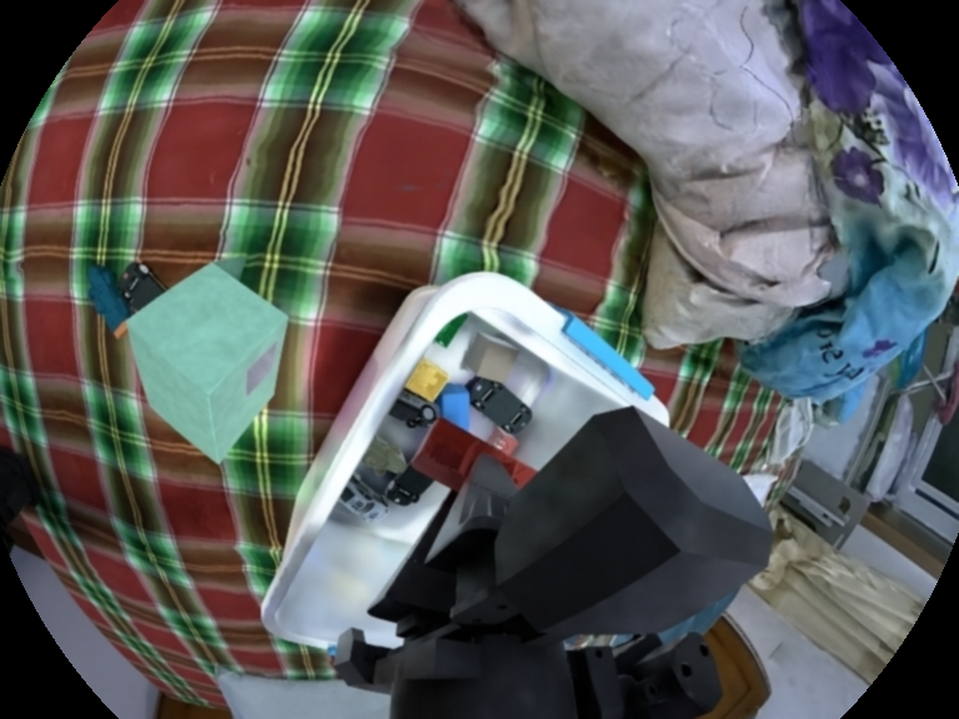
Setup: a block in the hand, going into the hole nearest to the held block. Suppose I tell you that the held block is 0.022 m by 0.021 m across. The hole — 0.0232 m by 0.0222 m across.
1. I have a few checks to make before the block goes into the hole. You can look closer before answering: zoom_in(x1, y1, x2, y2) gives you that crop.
zoom_in(240, 250, 590, 600)
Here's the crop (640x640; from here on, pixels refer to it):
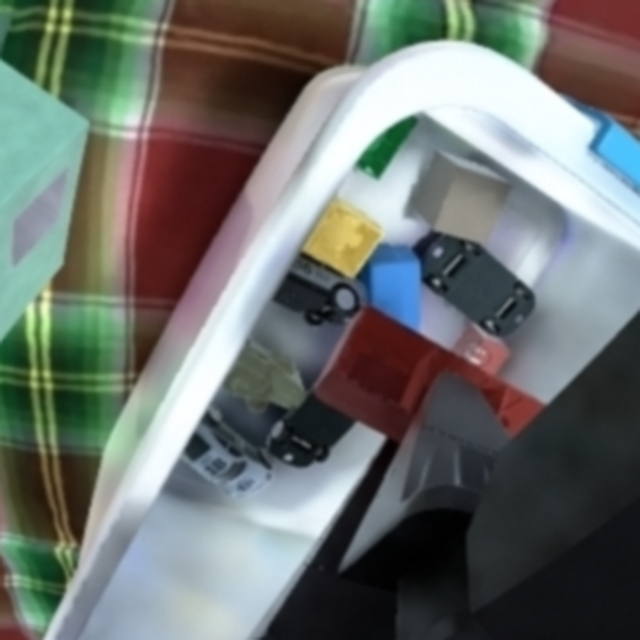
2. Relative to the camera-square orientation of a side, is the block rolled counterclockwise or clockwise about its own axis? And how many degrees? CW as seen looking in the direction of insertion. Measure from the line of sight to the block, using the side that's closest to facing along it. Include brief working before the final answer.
Across its leading end, its midline runs from (318, 383) to (353, 317)
Square to the camera, that would run from (315, 385) to (357, 313)
So it's rolled about 27° clockwise
=> Clockwise, 27°
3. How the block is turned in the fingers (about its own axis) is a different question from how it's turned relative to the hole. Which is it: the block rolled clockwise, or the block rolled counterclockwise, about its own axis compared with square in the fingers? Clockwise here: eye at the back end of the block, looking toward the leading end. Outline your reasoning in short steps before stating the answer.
Across its leading end, its midline runs from (318, 383) to (353, 317)
Square in the fingers, that would run from (324, 375) to (346, 326)
So it's rolled about 23° counterclockwise
=> Counterclockwise
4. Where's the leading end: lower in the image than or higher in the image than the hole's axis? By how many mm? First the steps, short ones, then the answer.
Leading end at (336, 349), hole at (38, 219)
Gap along the axis ≈ 85.2 mm
Pushed straight in, it lands at (60, 176)
Its miss has a component of 47.3 px up in the image
Scale that way ≈ 3.79 px/mm
Offset = 47.3 / 3.79 = 12.5 mm
=> Higher, 12.5 mm
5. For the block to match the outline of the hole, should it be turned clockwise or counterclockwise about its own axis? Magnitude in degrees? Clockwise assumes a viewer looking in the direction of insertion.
Clockwise, 10°
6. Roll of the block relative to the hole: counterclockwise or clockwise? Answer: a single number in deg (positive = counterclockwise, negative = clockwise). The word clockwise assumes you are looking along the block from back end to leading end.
10
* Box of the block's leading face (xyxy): [307, 301, 366, 395]
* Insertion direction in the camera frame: [-0.83, -0.52, -0.18]
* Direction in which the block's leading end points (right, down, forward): [-0.84, -0.53, -0.10]
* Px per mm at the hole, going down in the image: 3.8
